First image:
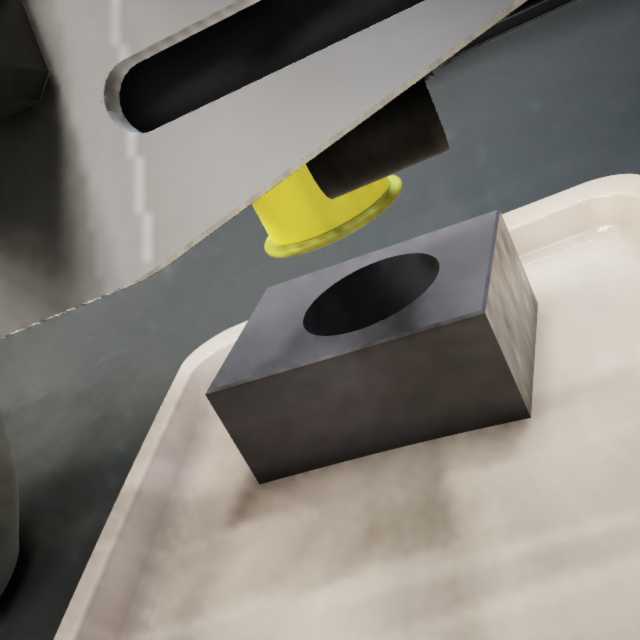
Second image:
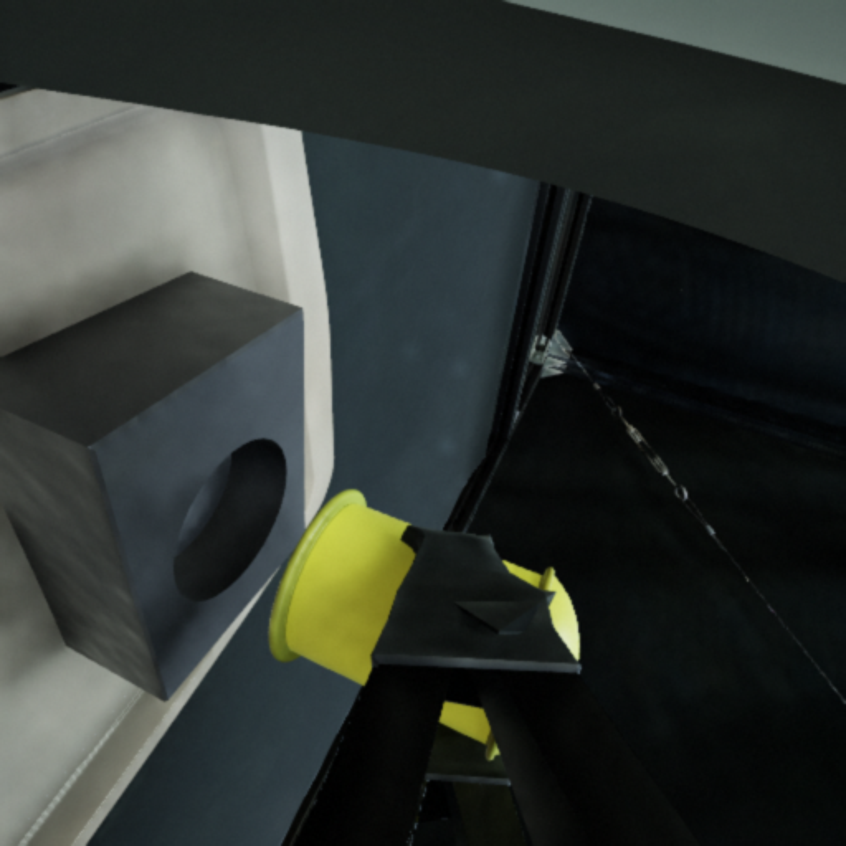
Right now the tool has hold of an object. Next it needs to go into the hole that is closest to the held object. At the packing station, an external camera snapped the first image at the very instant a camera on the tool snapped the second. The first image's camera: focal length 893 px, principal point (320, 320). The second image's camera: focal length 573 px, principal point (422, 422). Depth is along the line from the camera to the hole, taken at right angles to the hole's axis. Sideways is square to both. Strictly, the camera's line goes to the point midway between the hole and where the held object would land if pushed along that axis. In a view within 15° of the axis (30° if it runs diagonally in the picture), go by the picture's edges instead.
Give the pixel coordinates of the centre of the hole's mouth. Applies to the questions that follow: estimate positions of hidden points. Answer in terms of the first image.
(369, 292)
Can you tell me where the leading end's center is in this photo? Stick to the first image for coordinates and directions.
(334, 218)
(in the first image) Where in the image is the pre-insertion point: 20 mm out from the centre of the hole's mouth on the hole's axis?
(334, 219)
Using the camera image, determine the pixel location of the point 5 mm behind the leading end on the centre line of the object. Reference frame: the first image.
(324, 198)
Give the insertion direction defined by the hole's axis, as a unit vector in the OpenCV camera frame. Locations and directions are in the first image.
[0.43, 0.82, 0.38]
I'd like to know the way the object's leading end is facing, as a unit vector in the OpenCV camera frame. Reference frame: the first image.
[0.45, 0.82, 0.36]
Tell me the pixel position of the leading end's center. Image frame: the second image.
(319, 571)
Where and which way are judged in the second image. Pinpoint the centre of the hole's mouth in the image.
(237, 519)
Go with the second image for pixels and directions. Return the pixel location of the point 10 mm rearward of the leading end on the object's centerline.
(365, 591)
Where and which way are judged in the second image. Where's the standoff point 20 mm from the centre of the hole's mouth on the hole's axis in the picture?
(321, 557)
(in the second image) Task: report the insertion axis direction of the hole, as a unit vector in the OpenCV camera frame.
[-0.91, -0.33, 0.25]
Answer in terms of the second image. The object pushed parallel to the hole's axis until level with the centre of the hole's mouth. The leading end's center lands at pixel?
(229, 530)
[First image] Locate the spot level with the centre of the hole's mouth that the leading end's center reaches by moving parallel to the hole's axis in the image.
(372, 296)
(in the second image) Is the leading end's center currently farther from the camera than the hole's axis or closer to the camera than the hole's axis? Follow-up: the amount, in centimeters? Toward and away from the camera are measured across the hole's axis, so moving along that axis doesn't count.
0.0 cm
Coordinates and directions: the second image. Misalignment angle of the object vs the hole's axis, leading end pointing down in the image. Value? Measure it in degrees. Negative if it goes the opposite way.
1
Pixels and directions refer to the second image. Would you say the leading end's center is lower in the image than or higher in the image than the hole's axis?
lower
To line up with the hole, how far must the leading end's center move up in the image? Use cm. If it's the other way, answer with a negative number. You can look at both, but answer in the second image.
0.3
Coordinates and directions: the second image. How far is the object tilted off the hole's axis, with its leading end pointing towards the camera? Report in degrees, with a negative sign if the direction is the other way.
-1
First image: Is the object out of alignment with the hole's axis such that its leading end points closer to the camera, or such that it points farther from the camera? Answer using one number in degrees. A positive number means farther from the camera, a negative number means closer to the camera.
-1
